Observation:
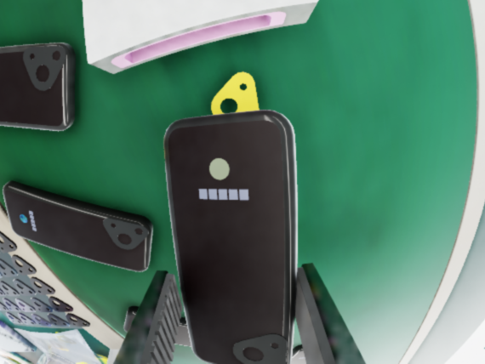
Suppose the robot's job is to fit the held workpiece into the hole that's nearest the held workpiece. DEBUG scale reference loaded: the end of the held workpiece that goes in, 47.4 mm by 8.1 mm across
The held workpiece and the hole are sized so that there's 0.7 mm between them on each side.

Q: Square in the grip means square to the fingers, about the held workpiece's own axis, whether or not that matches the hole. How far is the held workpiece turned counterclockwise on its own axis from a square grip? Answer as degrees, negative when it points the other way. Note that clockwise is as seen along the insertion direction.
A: 20

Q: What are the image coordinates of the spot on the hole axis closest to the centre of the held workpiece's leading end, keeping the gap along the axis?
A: (215, 112)

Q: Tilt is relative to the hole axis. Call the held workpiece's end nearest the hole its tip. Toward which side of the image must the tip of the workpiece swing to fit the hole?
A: Left

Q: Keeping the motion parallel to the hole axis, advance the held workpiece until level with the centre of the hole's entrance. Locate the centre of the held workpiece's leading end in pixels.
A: (205, 45)

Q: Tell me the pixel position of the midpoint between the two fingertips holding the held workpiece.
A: (235, 286)

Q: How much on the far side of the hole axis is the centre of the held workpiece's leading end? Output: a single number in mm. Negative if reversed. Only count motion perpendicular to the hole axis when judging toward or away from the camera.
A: 10

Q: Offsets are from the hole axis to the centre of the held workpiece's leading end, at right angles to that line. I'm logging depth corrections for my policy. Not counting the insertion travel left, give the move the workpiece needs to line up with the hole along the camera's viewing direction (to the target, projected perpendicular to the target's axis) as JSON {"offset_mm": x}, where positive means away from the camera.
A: {"offset_mm": -10}

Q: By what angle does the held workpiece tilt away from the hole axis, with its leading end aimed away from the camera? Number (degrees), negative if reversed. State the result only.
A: 1

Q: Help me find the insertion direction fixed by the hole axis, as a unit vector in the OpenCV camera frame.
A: [-0.24, -0.97, -0.09]

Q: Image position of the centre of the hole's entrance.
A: (196, 37)

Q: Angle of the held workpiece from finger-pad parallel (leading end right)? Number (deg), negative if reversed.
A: 0

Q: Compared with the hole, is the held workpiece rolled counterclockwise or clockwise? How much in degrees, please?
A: 17° counterclockwise

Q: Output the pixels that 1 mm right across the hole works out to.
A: 3.1

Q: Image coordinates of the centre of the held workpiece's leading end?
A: (222, 114)

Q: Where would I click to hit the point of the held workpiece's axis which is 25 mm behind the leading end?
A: (227, 186)

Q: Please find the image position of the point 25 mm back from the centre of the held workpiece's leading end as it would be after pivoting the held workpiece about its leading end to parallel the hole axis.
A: (239, 184)
